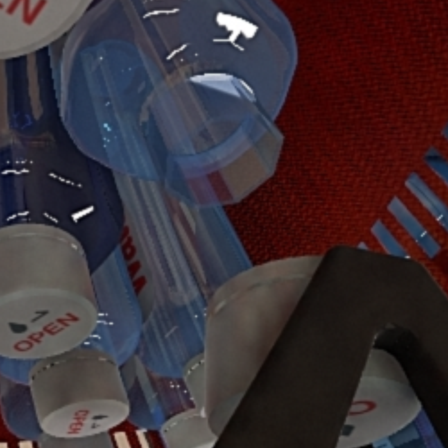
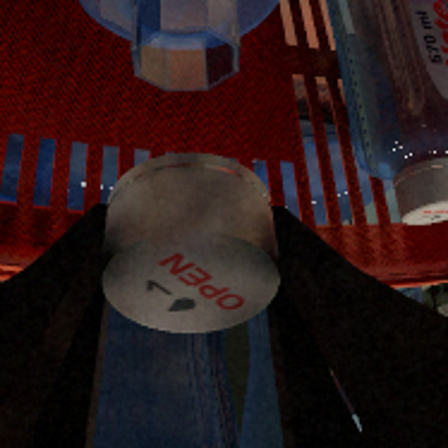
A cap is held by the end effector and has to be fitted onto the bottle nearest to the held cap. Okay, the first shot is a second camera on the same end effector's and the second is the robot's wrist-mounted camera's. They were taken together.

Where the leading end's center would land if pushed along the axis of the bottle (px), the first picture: (222, 166)
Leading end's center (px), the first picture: (305, 315)
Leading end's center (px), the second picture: (189, 212)
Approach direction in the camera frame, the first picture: [-0.44, -0.61, 0.66]
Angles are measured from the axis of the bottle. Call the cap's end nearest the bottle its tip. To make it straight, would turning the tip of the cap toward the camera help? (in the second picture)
Yes
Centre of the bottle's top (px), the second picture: (186, 61)
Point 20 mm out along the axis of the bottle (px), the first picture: (264, 236)
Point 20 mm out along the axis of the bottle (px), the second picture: (189, 136)
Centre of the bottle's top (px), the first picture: (224, 163)
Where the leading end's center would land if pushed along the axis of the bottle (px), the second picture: (183, 60)
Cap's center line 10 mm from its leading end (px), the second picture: (190, 250)
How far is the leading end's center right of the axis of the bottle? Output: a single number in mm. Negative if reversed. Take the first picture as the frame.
-0.6
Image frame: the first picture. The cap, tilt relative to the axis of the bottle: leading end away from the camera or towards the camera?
Away
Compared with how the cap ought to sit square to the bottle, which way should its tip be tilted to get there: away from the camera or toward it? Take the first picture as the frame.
Toward it
